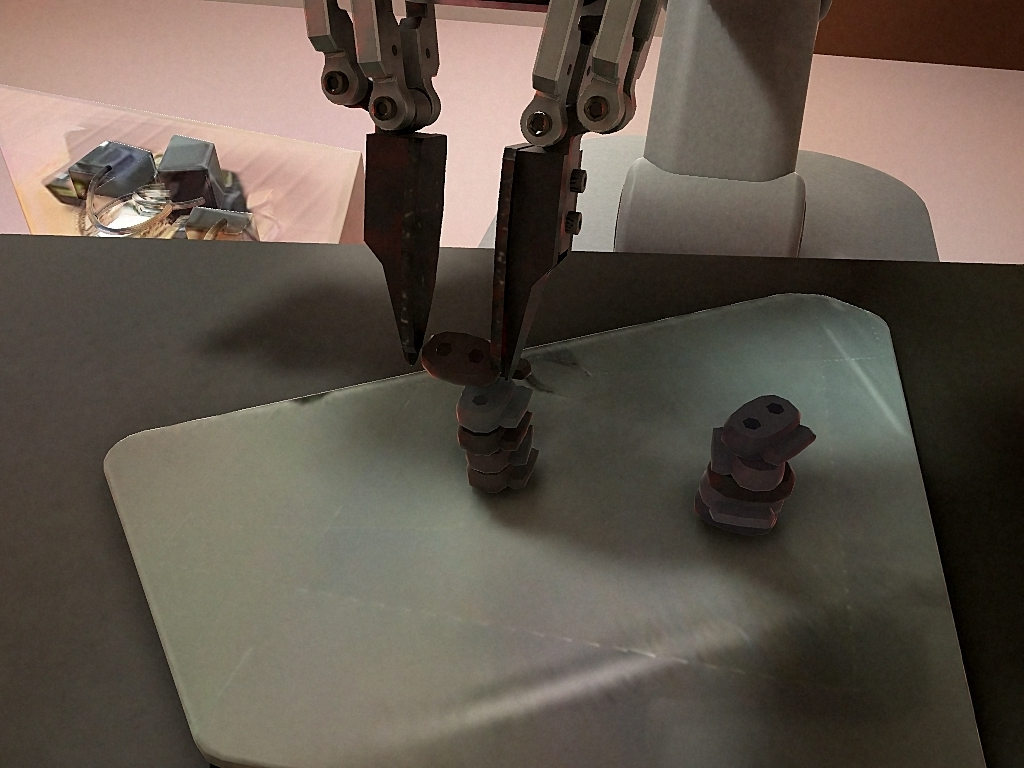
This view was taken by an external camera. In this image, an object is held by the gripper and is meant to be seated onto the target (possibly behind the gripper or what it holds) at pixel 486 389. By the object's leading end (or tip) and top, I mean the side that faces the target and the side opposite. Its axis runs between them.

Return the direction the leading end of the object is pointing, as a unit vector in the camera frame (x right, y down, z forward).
[0.13, 0.45, 0.88]
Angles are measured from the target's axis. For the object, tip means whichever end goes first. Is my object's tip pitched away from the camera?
Yes.
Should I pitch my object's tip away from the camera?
No.
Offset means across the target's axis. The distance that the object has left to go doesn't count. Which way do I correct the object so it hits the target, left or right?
right
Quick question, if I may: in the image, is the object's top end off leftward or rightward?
It is off 8° leftward.
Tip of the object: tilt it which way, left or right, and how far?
8° to the left
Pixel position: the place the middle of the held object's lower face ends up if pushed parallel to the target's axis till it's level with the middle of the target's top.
x=465, y=382
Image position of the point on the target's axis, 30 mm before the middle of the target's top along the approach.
x=482, y=298
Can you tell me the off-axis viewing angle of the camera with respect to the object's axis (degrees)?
30°
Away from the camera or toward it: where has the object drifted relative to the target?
Away from it
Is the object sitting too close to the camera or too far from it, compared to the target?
Too far
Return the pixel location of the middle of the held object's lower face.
x=464, y=365
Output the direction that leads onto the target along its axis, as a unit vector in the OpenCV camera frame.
[0.01, 0.77, 0.64]
